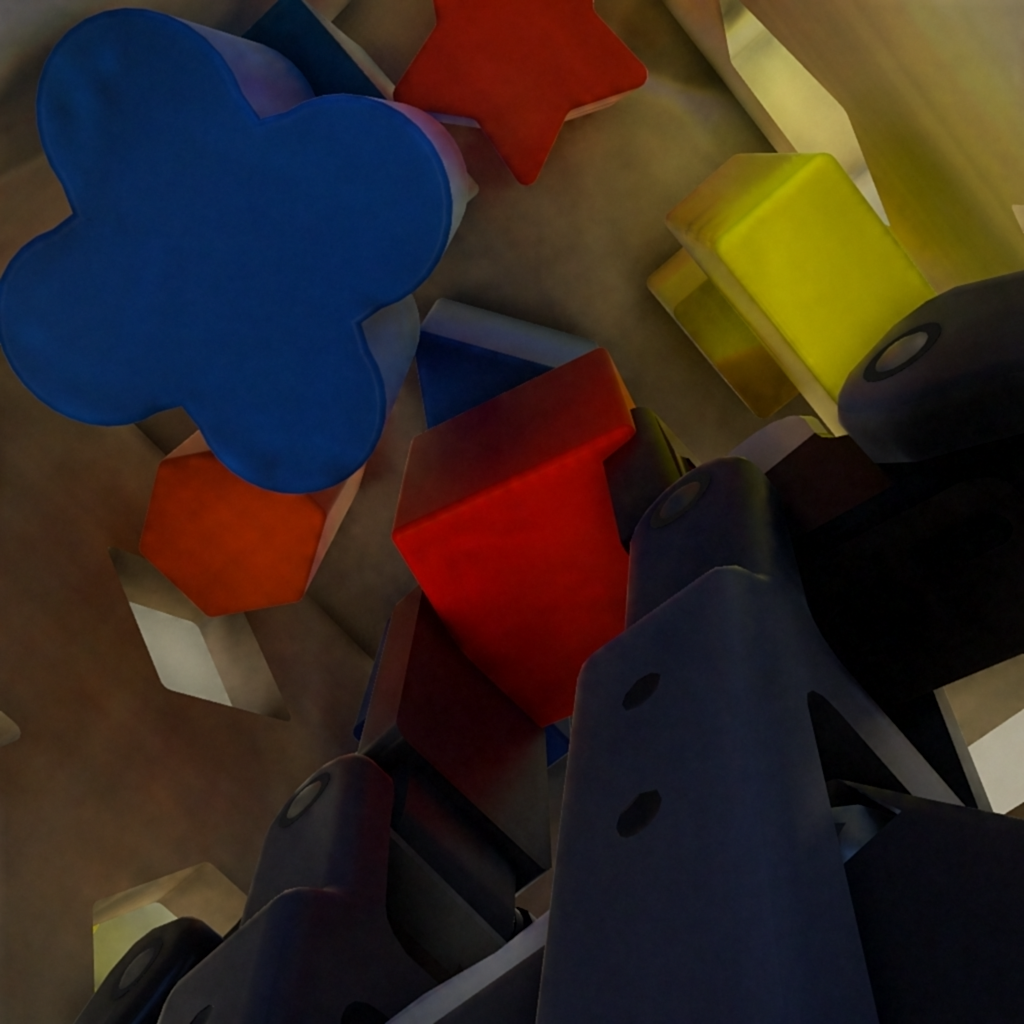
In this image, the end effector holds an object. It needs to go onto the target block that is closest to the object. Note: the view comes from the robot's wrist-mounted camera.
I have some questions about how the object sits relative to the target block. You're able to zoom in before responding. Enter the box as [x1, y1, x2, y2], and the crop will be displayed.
[370, 200, 790, 620]
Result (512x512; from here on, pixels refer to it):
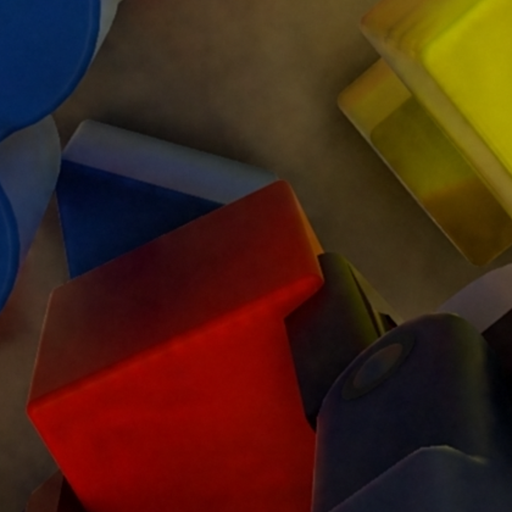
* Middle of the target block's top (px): (195, 316)
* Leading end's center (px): (225, 347)
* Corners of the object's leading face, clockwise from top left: (47, 290), (284, 171), (398, 404), (171, 508)
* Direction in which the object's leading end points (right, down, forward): [0.02, -0.34, 0.94]
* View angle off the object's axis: 18.7 degrees
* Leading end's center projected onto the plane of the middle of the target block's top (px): (223, 316)

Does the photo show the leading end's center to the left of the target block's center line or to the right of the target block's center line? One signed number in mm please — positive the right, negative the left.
3.3

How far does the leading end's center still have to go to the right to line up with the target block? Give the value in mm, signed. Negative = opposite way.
-3.3

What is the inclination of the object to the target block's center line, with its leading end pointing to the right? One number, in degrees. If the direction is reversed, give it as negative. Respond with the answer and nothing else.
0.2

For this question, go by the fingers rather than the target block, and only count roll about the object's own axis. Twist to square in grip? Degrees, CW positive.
-14.5°

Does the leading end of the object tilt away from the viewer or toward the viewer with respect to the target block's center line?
Toward

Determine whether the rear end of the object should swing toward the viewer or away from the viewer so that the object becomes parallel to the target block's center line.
Toward
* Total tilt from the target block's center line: 1.6 degrees
